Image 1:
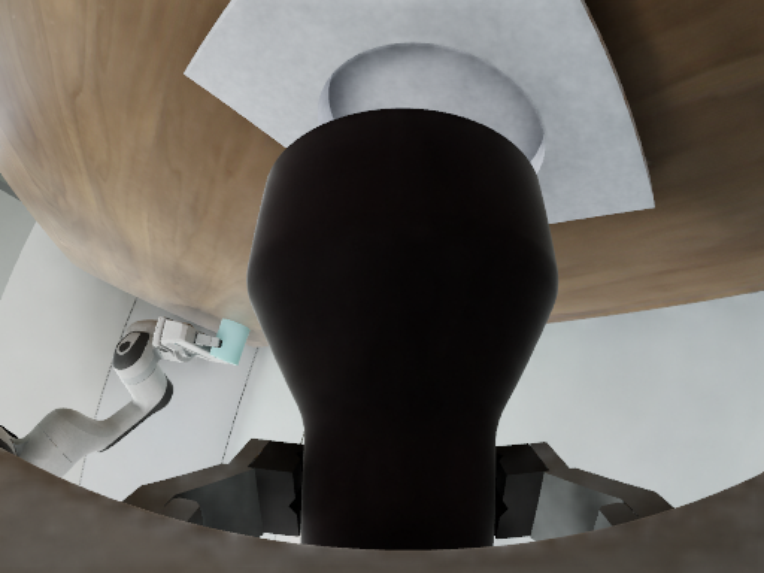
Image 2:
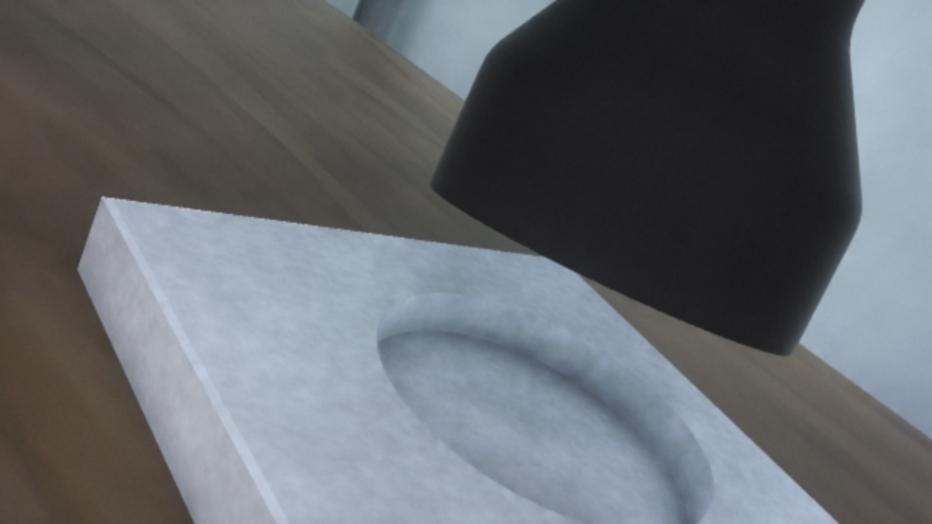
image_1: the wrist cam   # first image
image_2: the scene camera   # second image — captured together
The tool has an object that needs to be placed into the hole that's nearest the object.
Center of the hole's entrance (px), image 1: (427,142)
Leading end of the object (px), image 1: (402,213)
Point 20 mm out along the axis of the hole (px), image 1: (415,185)
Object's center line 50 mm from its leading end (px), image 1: (401,389)
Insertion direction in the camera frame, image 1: [0.26, -0.90, 0.35]
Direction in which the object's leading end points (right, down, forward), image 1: [0.03, -0.92, 0.39]
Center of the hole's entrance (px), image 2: (548,399)
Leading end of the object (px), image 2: (606,264)
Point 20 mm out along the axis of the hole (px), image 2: (591,324)
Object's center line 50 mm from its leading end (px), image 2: (717,35)
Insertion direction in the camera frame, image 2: [-0.42, 0.83, 0.36]
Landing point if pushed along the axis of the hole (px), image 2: (533,394)
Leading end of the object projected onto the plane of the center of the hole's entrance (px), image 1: (425,134)
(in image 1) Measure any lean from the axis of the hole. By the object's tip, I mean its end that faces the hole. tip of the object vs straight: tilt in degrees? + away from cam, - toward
+3.1°
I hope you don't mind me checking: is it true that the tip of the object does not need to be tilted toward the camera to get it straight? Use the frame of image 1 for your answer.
No
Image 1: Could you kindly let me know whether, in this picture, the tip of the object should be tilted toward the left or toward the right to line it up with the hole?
The tip should be tilted toward the right.
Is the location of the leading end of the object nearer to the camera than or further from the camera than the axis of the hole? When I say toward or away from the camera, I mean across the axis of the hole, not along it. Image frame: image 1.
Nearer
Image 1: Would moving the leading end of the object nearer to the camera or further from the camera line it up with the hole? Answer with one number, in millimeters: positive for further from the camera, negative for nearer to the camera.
3.4
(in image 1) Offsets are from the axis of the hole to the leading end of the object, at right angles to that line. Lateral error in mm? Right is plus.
-1.4 mm
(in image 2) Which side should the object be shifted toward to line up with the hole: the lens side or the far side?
the far side
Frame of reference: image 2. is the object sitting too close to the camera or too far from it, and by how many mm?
too close to the camera, 1.6 mm
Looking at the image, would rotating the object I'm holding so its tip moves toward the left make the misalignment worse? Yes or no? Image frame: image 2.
No
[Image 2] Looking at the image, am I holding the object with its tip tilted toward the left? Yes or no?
No
